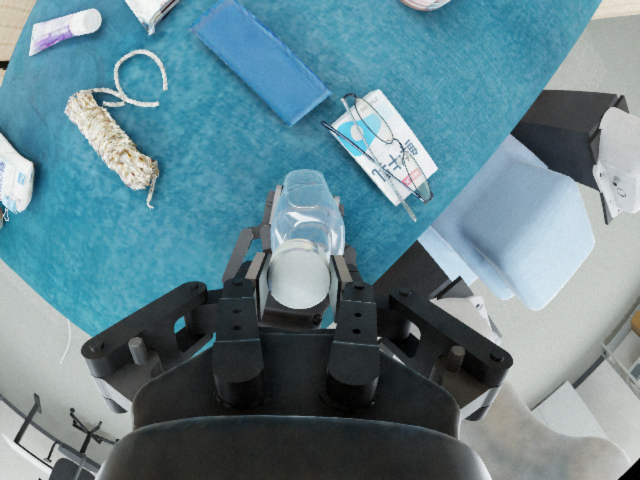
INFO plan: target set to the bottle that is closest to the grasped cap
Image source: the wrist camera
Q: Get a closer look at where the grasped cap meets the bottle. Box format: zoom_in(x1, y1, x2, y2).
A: zoom_in(250, 190, 370, 310)
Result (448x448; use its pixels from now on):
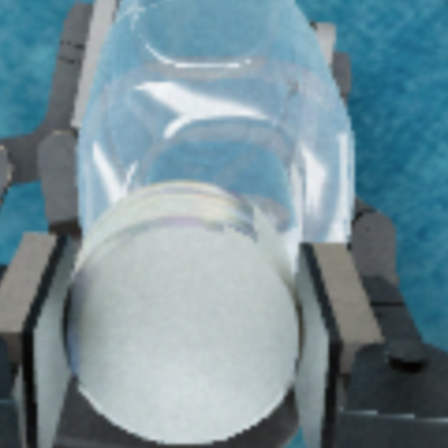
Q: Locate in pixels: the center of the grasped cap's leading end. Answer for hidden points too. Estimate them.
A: (184, 288)
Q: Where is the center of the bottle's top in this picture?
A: (220, 271)
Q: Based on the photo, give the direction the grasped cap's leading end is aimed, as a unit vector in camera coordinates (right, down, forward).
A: [-0.06, -0.30, 0.95]
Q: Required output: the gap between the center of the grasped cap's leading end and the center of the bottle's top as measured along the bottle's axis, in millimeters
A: 2 mm
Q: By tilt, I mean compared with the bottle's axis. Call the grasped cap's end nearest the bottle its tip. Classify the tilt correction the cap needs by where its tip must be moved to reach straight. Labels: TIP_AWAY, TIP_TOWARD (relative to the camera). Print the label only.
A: TIP_TOWARD
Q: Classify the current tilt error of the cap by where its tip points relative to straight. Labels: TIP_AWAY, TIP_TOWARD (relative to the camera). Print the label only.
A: TIP_AWAY
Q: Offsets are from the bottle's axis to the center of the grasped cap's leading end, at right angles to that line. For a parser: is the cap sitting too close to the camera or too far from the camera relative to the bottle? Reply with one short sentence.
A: It is too far from the camera.
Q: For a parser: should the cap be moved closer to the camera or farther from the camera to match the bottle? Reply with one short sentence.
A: It should be moved closer to the camera.
